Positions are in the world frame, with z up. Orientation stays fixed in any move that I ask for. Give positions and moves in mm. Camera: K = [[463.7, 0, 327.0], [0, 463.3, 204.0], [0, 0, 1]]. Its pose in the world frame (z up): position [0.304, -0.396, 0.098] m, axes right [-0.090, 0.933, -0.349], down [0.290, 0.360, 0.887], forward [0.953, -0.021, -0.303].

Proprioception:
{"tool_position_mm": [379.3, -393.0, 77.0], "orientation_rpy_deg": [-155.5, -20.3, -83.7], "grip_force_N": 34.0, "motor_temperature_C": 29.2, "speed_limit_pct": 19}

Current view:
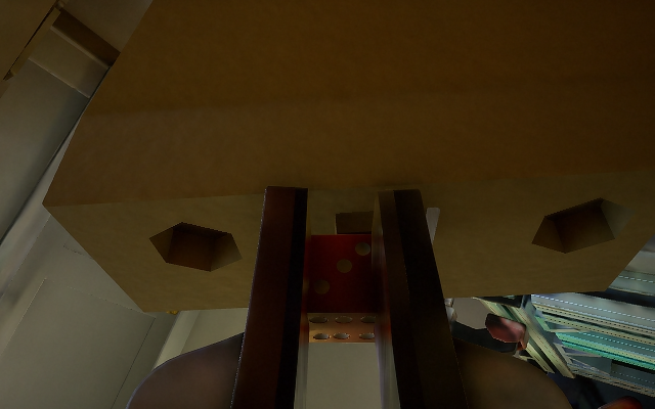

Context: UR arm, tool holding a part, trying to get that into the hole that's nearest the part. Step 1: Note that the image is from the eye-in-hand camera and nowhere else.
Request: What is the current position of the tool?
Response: [379.3, -393.0, 77.0]
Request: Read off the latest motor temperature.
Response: 29.2 C
